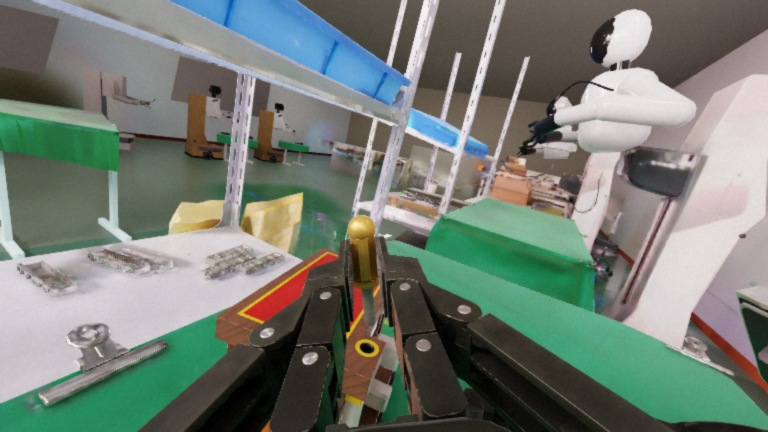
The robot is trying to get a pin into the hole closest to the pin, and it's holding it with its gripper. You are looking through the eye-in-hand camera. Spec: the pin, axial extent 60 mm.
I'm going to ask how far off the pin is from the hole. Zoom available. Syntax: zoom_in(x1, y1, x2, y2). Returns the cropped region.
zoom_in(300, 270, 420, 390)
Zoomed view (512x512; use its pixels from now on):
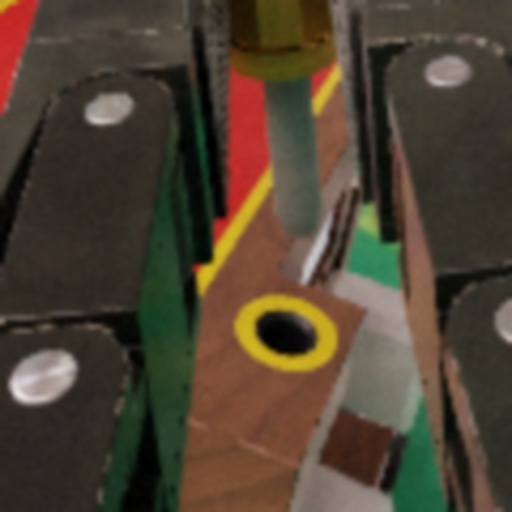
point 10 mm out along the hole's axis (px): (302, 264)
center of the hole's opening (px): (286, 332)
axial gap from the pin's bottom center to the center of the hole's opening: 12 mm
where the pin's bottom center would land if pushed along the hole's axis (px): (281, 312)
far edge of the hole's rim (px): (291, 312)
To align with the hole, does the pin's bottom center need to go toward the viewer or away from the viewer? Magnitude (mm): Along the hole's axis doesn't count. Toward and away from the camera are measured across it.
toward, 3 mm
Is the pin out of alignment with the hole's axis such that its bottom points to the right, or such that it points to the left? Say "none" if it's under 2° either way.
right
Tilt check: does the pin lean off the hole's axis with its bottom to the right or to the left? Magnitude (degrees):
right, 16.4°
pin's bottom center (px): (300, 230)
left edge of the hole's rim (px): (258, 324)
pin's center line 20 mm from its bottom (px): (287, 85)
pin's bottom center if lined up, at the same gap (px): (306, 248)
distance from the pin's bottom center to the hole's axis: 3 mm
